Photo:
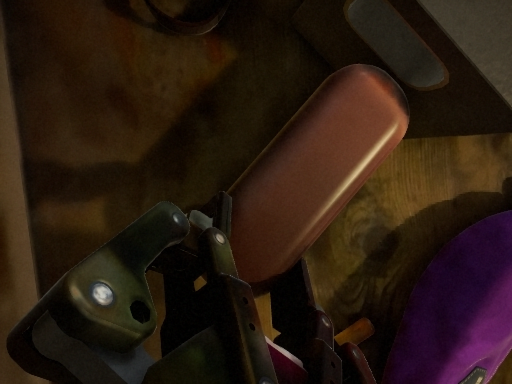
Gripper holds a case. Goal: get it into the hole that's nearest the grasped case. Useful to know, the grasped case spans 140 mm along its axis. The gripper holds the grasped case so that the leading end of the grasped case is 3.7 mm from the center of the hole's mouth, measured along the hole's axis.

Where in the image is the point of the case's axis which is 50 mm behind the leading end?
(325, 152)
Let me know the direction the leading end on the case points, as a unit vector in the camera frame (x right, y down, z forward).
[0.66, -0.75, 0.05]
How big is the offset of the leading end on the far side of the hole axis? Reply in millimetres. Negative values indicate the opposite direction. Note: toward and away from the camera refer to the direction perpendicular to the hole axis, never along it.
24.8
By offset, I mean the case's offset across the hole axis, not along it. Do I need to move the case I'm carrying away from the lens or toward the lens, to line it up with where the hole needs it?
I need to move it toward the lens.
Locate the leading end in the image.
(387, 82)
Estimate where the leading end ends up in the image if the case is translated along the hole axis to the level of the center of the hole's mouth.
(391, 76)
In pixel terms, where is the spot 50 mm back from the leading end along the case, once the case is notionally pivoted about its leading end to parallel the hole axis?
(325, 152)
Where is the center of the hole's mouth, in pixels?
(394, 44)
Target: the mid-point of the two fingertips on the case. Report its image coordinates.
(252, 235)
